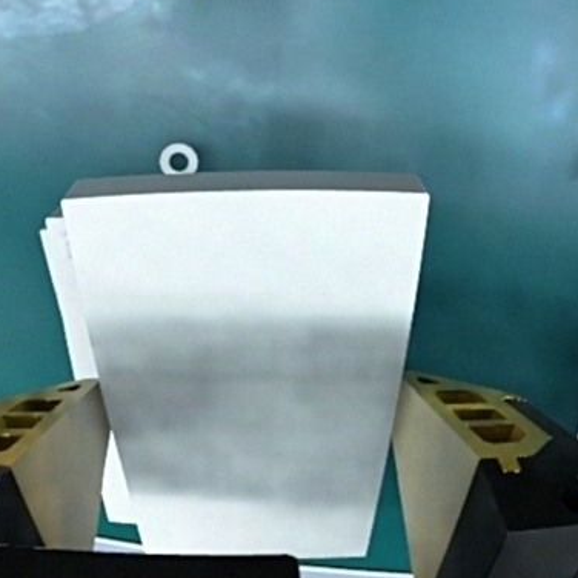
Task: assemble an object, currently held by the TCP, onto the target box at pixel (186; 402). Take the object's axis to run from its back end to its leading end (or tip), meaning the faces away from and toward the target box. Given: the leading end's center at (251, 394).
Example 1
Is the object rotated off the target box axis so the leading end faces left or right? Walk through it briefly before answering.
Leading end at (251, 394)
10 mm back along its center line: (250, 418)
If it were straight, that would be at (248, 416)
The difference has a component of 2.7 px right
At about 3.67 px/mm, that's 2.7 / 3.67 = 0.7 mm
Its back end leans asin(0.7 / 10) = 4° that way, so its leading end points left
Answer: left
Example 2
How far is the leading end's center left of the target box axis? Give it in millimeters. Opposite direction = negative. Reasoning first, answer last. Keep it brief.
Leading end at (251, 394), target box at (186, 402)
Gap along the axis ≈ 21.3 mm
Pushed straight on, it lands at (256, 354)
Its miss has a component of 59.2 px right
Scale that way ≈ 3.06 px/mm
Offset = 59.2 / 3.06 = 19.3 mm
Answer: -19.3
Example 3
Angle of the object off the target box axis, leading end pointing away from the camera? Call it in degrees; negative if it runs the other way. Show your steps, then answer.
Leading end at (251, 394)
10 mm back along its center line: (250, 418)
If it were straight, that would be at (248, 416)
The difference has a component of 1.9 px away from the camera
At about 2.86 px/mm, that's 1.9 / 2.86 = 0.7 mm
Its back end leans asin(0.7 / 10) = 4° that way, so its leading end points towards the camera
Answer: -4
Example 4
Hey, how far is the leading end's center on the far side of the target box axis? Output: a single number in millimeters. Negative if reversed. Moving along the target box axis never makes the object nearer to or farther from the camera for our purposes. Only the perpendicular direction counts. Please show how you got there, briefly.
Leading end at (251, 394), target box at (186, 402)
Gap along the axis ≈ 21.3 mm
Pushed straight on, it lands at (256, 354)
Its miss has a component of 61.3 px towards the camera
Scale that way ≈ 2.48 px/mm
Offset = 61.3 / 2.48 = 24.7 mm
Answer: -24.7
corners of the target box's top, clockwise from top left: (43, 217), (311, 215), (294, 534), (108, 521)
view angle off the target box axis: 39°
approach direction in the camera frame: [0.06, -0.56, 0.83]
